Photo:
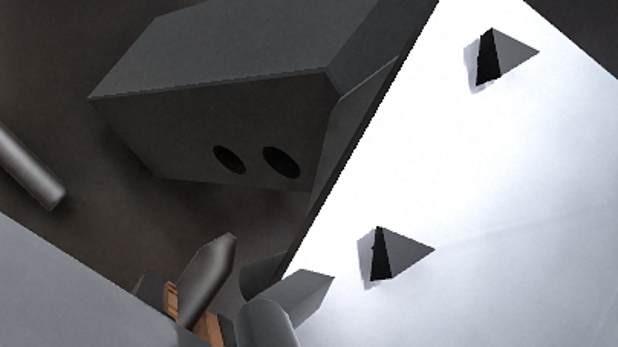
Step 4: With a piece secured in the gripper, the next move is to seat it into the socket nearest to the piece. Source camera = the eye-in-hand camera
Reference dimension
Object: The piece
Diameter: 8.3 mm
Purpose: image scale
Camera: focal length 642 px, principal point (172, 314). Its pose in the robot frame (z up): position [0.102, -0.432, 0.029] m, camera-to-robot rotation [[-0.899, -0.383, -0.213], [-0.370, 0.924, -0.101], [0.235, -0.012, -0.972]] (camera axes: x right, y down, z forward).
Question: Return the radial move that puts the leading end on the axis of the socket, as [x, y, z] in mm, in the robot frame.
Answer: [1.6, -0.5, 2.6]
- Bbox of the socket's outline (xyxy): [262, 146, 300, 178]
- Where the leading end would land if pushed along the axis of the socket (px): (282, 171)
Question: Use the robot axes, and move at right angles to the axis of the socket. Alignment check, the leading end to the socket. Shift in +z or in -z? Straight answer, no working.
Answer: +z
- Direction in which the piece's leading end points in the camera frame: [0.54, -0.80, -0.24]
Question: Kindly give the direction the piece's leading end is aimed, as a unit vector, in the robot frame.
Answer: [-0.13, -0.92, 0.37]
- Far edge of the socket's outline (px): (275, 170)
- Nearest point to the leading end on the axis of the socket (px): (230, 228)
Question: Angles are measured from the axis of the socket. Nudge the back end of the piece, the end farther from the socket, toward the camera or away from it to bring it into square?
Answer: Toward the camera
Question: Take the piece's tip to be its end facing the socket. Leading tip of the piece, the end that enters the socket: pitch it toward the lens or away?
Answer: Away
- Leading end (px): (232, 235)
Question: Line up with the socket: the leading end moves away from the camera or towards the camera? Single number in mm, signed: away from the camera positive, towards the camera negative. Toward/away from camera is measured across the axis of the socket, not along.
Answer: -2.8
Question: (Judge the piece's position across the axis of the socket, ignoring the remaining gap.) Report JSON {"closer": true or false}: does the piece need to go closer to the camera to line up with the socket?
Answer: {"closer": true}
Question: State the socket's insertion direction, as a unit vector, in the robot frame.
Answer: [-0.28, -0.96, 0.00]
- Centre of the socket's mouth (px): (281, 162)
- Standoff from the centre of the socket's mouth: 17.5 mm
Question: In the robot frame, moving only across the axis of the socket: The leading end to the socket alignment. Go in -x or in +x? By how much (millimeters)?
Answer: +x, 1.6 mm
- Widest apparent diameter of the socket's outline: 46 px
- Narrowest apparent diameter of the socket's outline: 20 px
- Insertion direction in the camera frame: [0.60, -0.78, 0.16]
